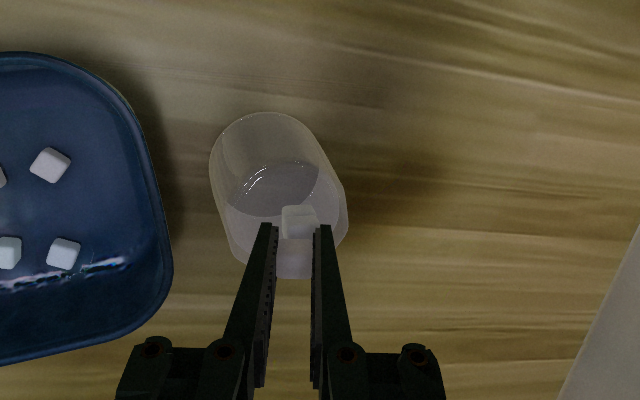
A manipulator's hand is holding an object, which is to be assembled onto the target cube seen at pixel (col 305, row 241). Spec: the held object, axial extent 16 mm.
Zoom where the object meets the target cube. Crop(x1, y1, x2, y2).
crop(250, 200, 350, 300)
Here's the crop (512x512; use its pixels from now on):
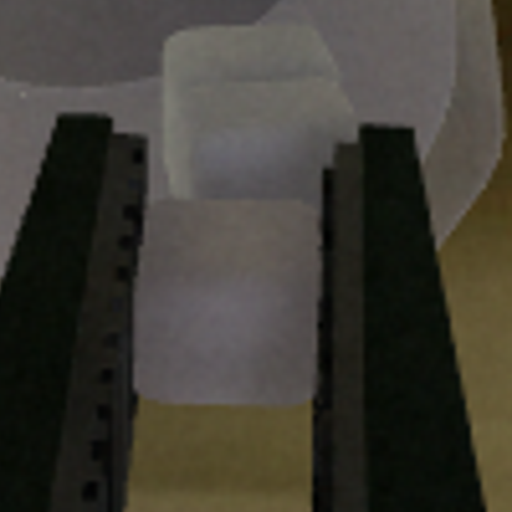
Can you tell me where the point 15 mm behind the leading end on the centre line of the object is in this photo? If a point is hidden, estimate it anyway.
(225, 344)
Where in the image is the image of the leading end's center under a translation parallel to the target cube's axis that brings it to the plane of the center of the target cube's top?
(225, 233)
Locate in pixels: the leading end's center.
(232, 251)
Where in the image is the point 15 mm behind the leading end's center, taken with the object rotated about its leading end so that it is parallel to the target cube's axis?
(264, 337)
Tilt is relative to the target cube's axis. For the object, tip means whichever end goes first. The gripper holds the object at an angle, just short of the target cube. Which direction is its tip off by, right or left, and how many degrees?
Right, 12 degrees
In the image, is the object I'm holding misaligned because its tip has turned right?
Yes
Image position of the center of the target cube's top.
(282, 213)
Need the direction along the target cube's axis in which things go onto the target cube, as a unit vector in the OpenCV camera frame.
[-0.23, -0.37, 0.90]
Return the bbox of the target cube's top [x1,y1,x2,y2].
[198, 132, 367, 292]
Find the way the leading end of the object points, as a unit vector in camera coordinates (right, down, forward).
[-0.01, -0.41, 0.91]
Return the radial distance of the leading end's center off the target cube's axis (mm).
5 mm
